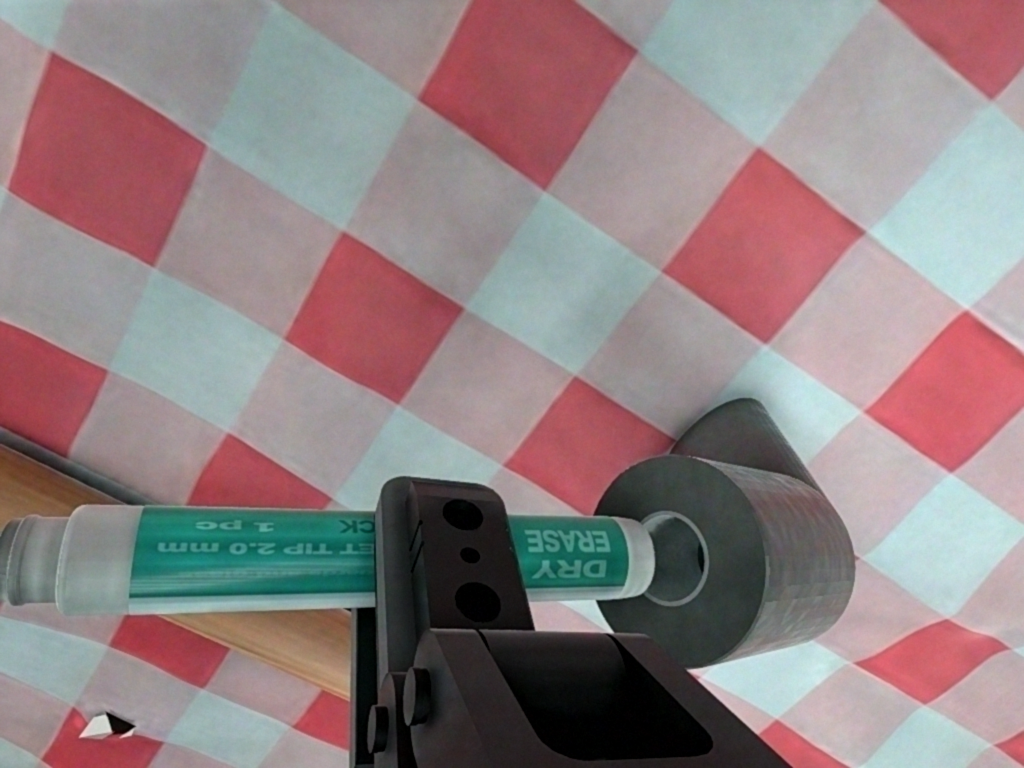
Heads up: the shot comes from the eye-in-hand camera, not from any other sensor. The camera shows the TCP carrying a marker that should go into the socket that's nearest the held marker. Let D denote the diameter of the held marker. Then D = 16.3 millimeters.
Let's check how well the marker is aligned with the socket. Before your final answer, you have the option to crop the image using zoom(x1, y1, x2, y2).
zoom(470, 400, 740, 670)
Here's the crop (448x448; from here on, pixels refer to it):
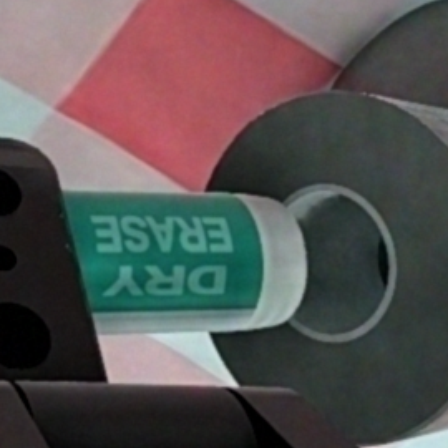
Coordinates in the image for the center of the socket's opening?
[326, 261]
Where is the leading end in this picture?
[275, 260]
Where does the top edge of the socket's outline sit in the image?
[321, 191]
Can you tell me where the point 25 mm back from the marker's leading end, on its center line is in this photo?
[93, 261]
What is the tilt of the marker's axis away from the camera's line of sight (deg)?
56 degrees
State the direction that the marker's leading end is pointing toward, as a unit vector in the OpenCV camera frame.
[0.92, 0.10, 0.39]
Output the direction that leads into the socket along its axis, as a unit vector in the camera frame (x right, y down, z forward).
[0.70, 0.18, 0.69]
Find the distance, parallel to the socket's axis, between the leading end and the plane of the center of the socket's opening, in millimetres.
4.4 mm
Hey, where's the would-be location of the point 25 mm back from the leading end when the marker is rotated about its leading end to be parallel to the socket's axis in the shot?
[143, 261]
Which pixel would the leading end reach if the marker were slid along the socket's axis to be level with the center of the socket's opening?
[295, 260]
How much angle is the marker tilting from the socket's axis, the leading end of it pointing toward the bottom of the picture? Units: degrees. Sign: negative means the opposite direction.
0
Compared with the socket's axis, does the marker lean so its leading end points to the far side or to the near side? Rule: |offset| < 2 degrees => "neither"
Near side
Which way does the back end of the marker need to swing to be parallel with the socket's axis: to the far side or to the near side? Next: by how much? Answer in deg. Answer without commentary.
Near side, 22 degrees
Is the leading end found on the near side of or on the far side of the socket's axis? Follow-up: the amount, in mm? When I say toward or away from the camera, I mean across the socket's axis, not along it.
Far side, 4.6 mm
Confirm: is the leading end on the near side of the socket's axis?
No
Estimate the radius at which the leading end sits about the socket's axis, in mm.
4.6 mm
